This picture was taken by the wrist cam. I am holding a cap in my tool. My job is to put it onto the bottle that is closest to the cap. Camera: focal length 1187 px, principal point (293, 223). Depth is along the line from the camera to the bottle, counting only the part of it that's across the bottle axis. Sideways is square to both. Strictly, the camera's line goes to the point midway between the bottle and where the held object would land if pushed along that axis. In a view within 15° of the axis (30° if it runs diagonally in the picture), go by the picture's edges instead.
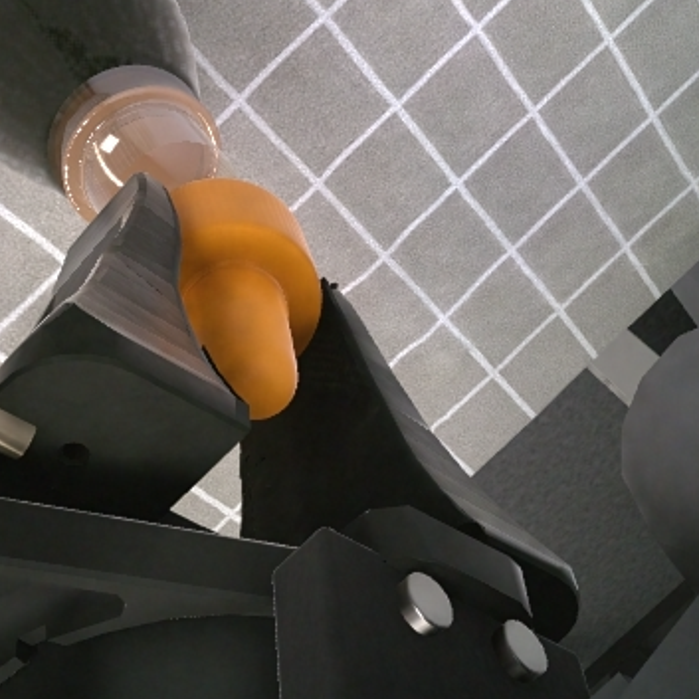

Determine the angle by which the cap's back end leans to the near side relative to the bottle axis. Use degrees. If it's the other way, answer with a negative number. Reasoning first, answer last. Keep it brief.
Leading end at (214, 262)
30 mm back along its center line: (244, 346)
If it were straight, that would be at (287, 362)
The difference has a component of 33.3 px to the near side
At about 4.87 px/mm, that's 33.3 / 4.87 = 6.8 mm
Its back end leans asin(6.8 / 30) = 13° that way, so its leading end points to the far side
Answer: 13
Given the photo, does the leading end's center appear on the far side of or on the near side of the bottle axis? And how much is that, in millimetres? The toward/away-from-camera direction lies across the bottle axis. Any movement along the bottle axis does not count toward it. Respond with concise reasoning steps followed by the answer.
Leading end at (214, 262), bottle at (149, 169)
Gap along the axis ≈ 31.4 mm
Pushed straight on, it lands at (153, 180)
Its miss has a component of 11.4 px to the far side
Scale that way ≈ 4.41 px/mm
Offset = 11.4 / 4.41 = 2.6 mm
Answer: 2.6 mm to the far side
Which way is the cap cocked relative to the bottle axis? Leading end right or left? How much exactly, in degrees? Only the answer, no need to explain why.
7° right
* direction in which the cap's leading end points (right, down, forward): [-0.21, -0.38, 0.90]
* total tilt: 15°
